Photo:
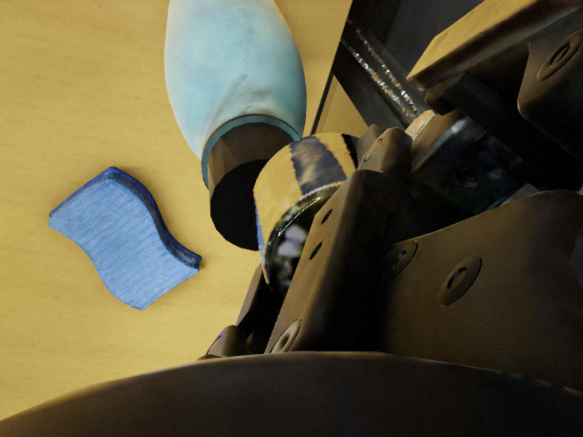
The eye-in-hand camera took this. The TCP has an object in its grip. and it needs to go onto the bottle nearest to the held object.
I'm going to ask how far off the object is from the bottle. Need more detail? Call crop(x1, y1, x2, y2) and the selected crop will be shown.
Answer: crop(150, 0, 470, 320)
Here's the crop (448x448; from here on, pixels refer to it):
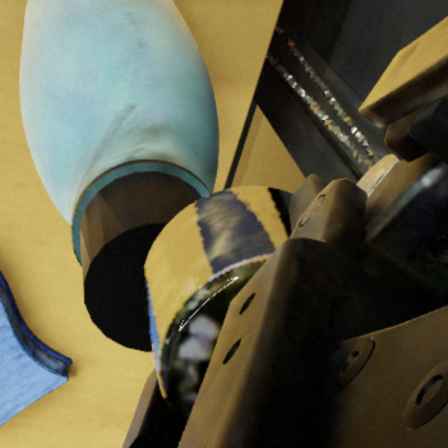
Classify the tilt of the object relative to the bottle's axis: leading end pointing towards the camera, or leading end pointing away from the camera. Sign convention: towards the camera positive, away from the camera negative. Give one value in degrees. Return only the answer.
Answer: -1
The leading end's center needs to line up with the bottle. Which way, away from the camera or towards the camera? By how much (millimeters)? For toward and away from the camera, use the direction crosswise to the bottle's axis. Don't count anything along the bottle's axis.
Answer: 12.0 mm away
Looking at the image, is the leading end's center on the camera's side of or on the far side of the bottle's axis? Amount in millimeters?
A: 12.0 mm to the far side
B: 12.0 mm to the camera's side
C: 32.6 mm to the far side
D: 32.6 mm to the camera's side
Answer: B
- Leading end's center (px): (243, 280)
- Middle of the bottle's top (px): (159, 290)
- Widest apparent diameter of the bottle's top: 151 px
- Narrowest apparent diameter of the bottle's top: 129 px
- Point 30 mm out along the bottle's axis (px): (176, 367)
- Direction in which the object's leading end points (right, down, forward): [-0.15, -0.50, 0.85]
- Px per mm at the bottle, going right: 4.5
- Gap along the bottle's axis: 25.8 mm
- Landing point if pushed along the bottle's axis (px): (220, 222)
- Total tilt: 1 deg
